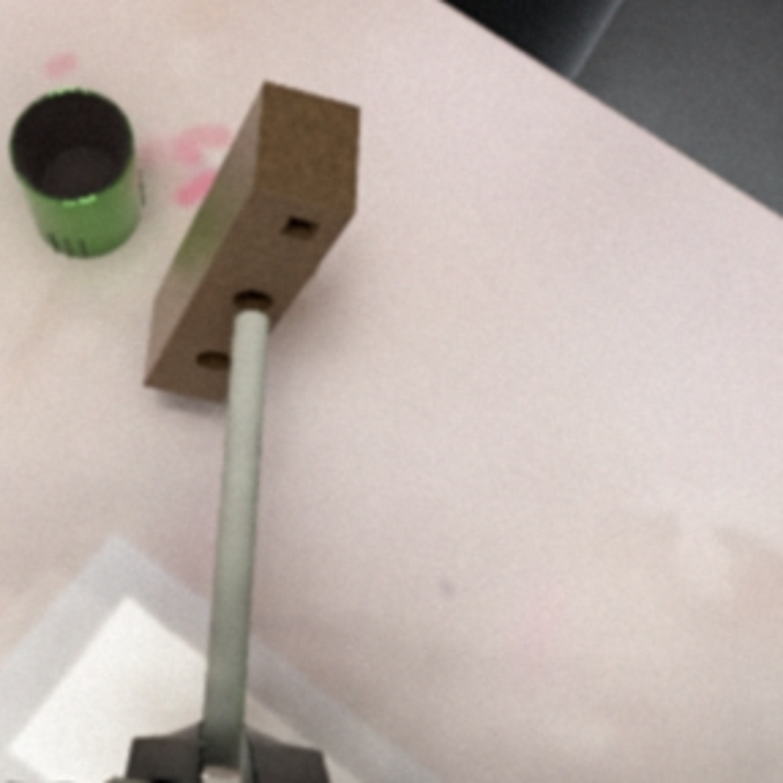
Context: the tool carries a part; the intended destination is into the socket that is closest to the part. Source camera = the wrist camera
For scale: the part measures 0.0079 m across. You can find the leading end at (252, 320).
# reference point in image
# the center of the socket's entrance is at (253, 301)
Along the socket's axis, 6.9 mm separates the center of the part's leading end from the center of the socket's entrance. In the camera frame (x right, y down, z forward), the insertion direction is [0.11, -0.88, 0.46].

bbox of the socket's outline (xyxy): [232, 290, 273, 312]
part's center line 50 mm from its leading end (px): (238, 512)
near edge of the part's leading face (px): (253, 309)
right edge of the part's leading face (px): (269, 321)
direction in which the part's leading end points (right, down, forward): [0.09, -0.83, 0.54]
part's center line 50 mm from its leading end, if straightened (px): (233, 521)
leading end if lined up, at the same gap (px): (250, 326)
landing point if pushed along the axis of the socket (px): (254, 294)
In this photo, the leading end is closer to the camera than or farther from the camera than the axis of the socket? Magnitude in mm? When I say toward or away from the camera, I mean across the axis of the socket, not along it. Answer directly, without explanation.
closer, 2.9 mm
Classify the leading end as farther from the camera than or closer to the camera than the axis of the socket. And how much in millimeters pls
closer, 2.9 mm
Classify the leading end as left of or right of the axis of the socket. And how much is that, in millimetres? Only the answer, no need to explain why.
right, 0.2 mm
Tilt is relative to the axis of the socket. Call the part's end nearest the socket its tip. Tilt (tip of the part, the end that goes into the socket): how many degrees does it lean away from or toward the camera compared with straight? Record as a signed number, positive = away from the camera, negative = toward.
5°
